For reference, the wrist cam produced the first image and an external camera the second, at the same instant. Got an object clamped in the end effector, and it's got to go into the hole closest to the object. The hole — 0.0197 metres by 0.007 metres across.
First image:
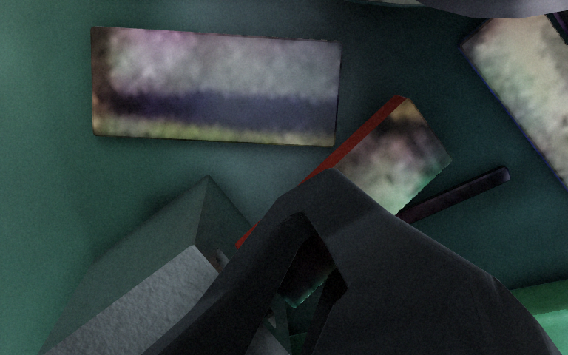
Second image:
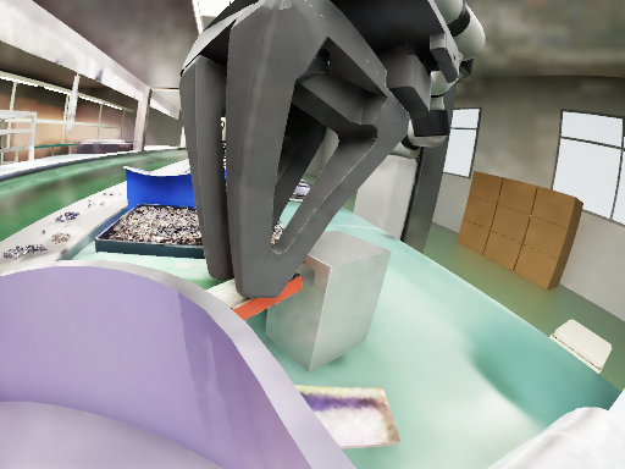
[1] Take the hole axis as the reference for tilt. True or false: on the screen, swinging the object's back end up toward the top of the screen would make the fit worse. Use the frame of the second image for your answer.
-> False
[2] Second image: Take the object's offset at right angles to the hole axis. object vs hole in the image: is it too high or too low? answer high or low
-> low
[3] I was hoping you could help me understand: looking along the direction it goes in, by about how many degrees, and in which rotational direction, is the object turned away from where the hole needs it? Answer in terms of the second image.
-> 10° counterclockwise
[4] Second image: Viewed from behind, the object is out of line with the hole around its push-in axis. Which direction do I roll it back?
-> Clockwise
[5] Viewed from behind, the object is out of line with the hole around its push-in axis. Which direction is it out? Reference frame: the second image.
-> Counterclockwise
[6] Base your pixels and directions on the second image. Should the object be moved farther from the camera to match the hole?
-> No
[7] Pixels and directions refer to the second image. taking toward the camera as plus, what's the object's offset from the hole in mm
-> -2.9 mm
